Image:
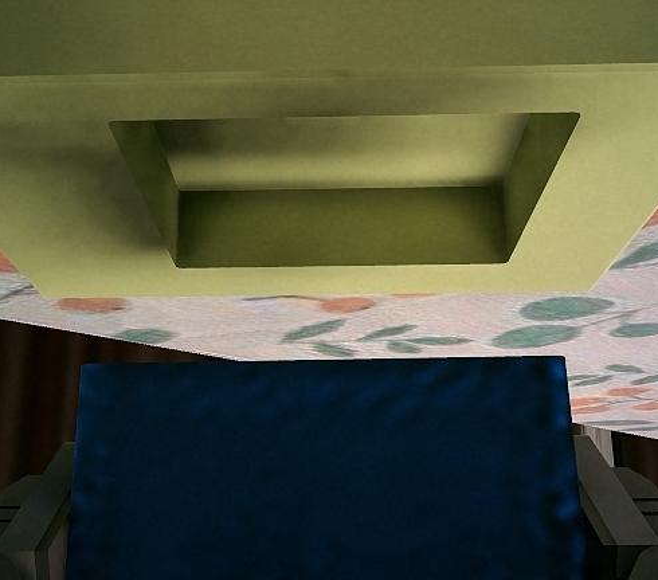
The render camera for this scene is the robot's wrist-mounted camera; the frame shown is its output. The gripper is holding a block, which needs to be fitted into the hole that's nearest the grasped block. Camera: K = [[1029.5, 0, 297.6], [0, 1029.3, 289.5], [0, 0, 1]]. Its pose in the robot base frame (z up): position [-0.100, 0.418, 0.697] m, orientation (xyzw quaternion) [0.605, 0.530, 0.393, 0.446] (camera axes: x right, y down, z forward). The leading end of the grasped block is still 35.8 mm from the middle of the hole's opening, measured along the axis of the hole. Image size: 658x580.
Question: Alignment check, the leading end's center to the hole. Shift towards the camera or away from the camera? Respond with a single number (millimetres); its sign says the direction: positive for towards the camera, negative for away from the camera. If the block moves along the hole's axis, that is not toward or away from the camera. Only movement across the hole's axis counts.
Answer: 3.0
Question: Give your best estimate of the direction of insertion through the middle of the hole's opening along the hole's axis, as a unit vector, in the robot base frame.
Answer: [0.00, 0.00, -1.00]
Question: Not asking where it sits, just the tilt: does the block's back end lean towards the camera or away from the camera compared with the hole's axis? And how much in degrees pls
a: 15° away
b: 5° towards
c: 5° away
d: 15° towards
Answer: b
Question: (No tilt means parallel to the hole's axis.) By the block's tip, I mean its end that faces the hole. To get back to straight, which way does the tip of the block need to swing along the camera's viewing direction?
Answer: Toward the camera
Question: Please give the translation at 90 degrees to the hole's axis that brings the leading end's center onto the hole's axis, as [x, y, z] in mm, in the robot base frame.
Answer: [-2.6, 3.5, 0.0]
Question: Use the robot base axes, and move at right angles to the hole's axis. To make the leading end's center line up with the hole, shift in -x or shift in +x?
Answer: -x
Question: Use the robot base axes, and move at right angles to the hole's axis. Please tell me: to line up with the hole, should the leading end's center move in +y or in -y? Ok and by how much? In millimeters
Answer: +y, 3.5 mm
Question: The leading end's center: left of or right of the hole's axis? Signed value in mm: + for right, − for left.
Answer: -3.2
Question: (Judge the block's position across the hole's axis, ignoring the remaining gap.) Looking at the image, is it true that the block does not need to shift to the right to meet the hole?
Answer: No
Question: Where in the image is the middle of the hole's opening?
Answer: x=341, y=204
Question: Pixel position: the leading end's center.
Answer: x=324, y=423
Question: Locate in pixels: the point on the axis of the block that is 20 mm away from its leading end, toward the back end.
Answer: x=326, y=552
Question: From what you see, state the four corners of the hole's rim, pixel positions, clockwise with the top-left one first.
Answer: x=106, y=120, x=582, y=111, x=507, y=263, x=176, y=268
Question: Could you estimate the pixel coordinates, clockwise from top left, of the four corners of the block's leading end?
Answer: x=79, y=363, x=567, y=355, x=497, y=464, x=158, y=469
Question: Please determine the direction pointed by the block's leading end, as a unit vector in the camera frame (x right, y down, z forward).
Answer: [-0.01, -0.92, 0.38]
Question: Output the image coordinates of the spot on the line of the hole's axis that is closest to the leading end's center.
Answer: x=345, y=419
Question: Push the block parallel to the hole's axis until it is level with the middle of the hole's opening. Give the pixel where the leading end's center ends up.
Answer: x=322, y=211
